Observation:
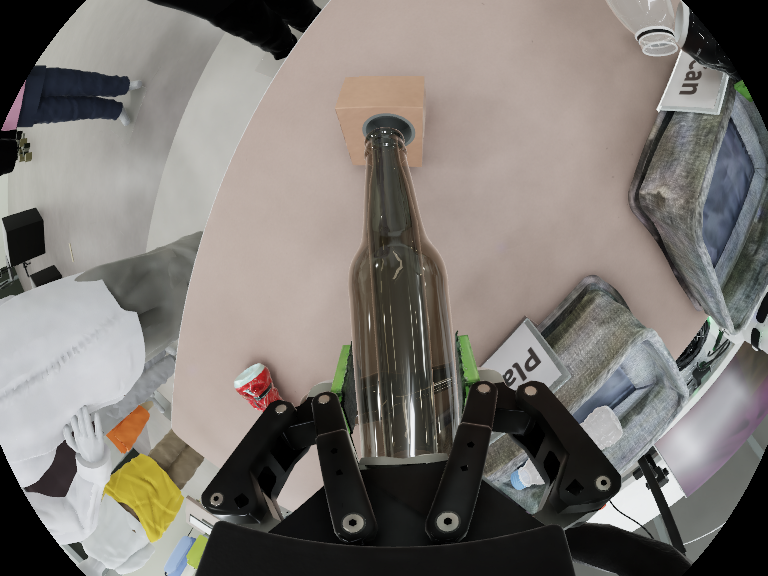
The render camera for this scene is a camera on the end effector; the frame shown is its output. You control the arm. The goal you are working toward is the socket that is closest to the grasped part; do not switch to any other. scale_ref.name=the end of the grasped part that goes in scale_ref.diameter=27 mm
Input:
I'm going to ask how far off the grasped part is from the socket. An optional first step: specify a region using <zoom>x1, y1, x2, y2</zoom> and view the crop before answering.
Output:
<zoom>270, 60, 480, 270</zoom>
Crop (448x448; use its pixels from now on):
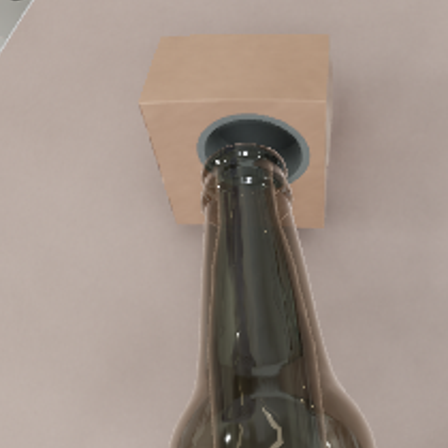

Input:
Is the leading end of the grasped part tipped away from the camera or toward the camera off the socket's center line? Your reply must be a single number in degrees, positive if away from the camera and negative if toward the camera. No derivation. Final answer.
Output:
-2

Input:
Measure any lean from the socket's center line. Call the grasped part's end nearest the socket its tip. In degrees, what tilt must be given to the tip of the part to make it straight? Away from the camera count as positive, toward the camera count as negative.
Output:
+2°

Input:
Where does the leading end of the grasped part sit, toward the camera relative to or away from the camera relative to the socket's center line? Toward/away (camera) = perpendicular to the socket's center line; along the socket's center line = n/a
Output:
Away

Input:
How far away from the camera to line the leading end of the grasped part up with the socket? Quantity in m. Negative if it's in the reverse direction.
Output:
-0.0024
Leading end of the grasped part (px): [243, 167]
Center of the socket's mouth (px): [253, 154]
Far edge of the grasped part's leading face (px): [239, 192]
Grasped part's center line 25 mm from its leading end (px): [249, 233]
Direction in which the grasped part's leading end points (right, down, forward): [-0.08, -0.98, 0.18]
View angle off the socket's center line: 46 degrees
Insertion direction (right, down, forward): [0.11, -0.97, 0.23]
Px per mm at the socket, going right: 3.3
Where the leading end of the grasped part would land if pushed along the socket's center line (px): [244, 158]
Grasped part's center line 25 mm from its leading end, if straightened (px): [233, 230]
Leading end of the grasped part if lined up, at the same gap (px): [251, 163]
